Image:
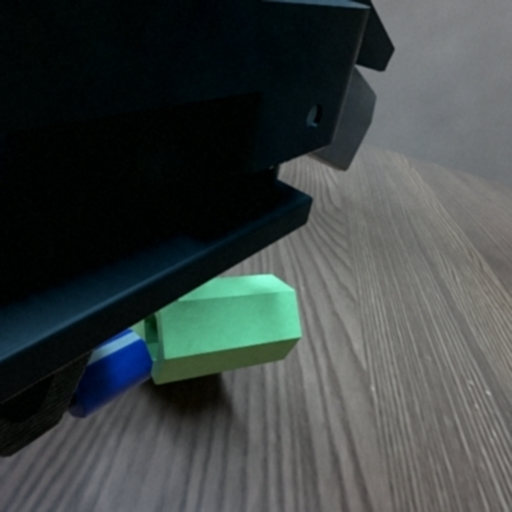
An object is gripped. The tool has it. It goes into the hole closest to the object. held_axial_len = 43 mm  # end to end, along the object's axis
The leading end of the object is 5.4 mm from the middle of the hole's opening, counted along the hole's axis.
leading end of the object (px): (135, 353)
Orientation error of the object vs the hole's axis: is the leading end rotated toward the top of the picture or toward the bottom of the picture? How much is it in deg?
up, 18 degrees
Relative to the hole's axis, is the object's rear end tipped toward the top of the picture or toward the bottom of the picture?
down
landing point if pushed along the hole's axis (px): (152, 351)
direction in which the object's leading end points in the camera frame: [0.60, -0.26, 0.76]
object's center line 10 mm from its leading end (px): (107, 368)
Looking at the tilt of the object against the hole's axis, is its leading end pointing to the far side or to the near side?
far side
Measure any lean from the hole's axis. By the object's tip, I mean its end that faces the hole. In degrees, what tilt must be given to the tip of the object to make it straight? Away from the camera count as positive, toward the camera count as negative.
-19°
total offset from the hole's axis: 6.1 mm
